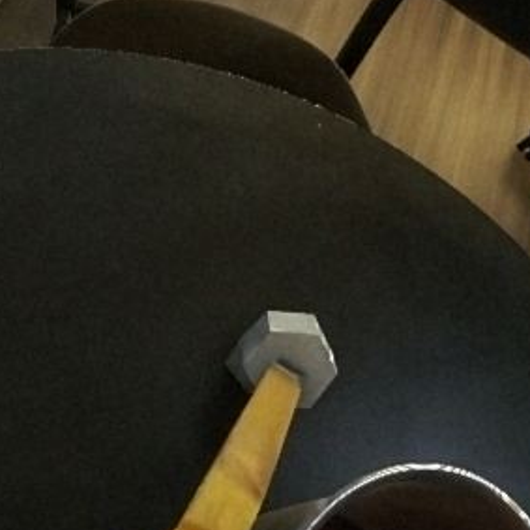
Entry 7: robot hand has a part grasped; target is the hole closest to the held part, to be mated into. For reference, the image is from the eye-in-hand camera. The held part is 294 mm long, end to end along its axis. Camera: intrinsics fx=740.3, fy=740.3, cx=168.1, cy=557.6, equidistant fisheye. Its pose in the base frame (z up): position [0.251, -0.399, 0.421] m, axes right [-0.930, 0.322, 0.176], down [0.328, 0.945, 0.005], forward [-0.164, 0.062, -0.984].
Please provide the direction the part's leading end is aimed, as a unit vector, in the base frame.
[-0.58, -0.36, -0.73]
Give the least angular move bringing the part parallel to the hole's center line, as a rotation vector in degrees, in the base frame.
[-6, -8, 9]
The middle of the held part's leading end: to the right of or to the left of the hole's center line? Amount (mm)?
left, 3.3 mm
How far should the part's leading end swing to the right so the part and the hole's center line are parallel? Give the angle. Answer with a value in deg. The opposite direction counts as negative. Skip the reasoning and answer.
-11
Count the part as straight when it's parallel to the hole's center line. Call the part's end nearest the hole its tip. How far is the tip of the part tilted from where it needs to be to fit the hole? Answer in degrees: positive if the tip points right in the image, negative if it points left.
+11°
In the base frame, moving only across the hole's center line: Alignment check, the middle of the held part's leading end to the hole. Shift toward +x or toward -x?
-x
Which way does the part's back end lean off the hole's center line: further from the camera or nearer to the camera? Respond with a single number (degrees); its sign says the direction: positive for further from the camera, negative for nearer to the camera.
-7
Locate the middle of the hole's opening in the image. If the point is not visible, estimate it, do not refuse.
[290, 370]
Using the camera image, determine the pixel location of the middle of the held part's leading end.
[285, 377]
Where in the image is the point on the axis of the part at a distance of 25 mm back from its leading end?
[277, 394]
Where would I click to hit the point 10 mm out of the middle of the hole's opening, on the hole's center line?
[291, 378]
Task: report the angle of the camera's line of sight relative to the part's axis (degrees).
21°
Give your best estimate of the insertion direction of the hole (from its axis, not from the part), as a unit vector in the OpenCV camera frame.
[0.08, -0.62, 0.78]
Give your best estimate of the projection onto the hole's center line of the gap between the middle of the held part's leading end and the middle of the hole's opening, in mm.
2.7 mm
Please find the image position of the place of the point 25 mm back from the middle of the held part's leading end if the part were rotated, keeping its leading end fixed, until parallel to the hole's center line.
[288, 398]
